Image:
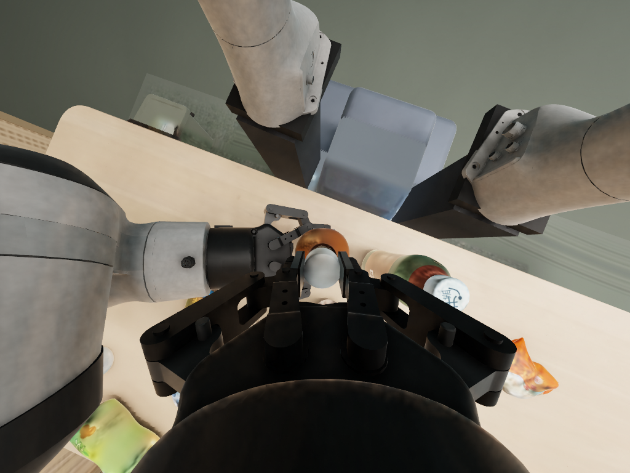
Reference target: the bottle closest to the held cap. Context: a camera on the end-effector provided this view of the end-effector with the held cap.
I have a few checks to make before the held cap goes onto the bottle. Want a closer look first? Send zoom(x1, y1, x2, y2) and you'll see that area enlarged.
zoom(270, 210, 370, 310)
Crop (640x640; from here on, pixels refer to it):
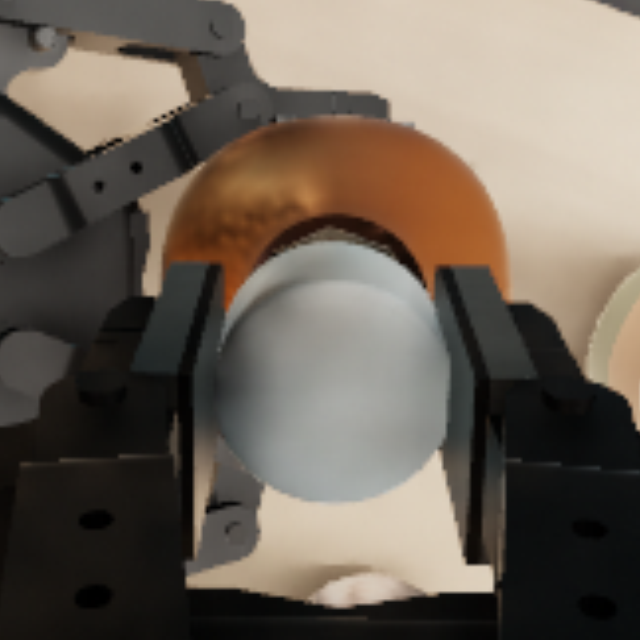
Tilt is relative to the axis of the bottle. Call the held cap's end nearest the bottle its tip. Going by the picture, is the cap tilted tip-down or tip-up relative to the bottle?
tip-up
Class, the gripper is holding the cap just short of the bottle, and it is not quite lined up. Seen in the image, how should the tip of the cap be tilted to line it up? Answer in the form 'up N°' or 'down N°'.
down 16°
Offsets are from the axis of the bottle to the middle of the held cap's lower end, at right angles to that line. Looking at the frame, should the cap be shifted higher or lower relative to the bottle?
Higher
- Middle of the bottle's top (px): (333, 315)
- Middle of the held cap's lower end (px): (331, 343)
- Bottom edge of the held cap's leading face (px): (331, 444)
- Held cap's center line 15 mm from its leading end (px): (333, 390)
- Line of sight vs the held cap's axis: 22 degrees
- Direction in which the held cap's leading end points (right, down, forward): [0.02, -0.24, 0.97]
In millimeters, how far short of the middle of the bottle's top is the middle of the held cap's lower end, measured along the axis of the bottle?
Unclear from nearly end-on: roughly 0 to 14 mm. A side view would help.
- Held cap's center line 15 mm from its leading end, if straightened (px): (332, 357)
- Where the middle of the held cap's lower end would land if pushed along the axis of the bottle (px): (331, 339)
